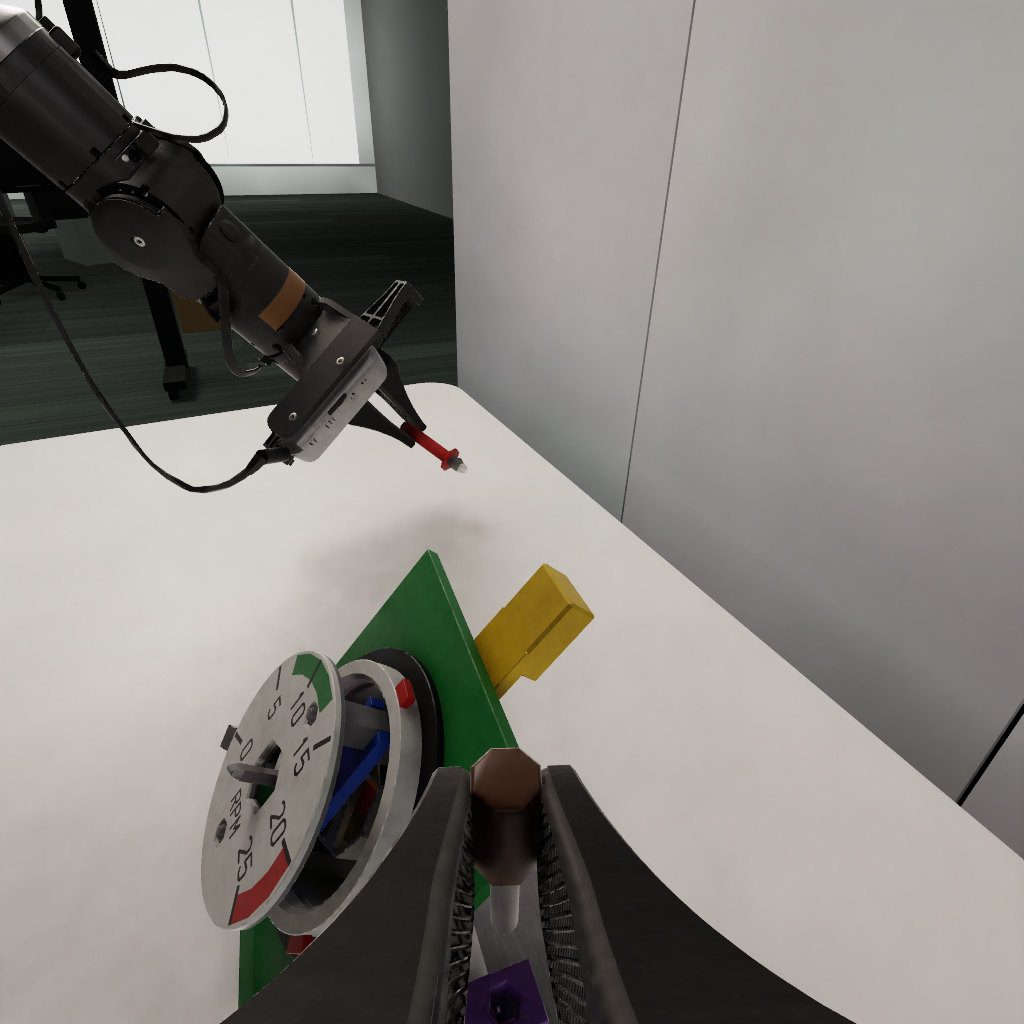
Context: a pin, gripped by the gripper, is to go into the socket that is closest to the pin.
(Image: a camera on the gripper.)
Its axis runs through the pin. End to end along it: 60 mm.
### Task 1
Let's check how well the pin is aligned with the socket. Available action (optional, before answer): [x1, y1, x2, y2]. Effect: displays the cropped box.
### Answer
[370, 774, 620, 1024]
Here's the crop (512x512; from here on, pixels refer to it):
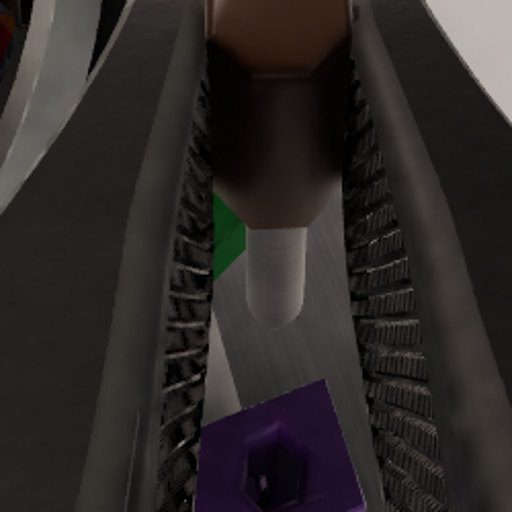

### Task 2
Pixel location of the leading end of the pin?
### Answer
(274, 319)

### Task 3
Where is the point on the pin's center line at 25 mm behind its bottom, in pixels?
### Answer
(276, 210)

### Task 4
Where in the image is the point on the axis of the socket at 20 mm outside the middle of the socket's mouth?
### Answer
(271, 390)

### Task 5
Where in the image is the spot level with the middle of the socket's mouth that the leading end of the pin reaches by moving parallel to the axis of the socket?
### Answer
(272, 441)

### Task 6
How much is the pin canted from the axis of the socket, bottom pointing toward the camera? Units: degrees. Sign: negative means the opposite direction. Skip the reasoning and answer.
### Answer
-4

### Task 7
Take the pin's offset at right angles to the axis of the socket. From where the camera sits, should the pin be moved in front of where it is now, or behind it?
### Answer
in front

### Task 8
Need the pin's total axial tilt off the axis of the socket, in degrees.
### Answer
4 degrees
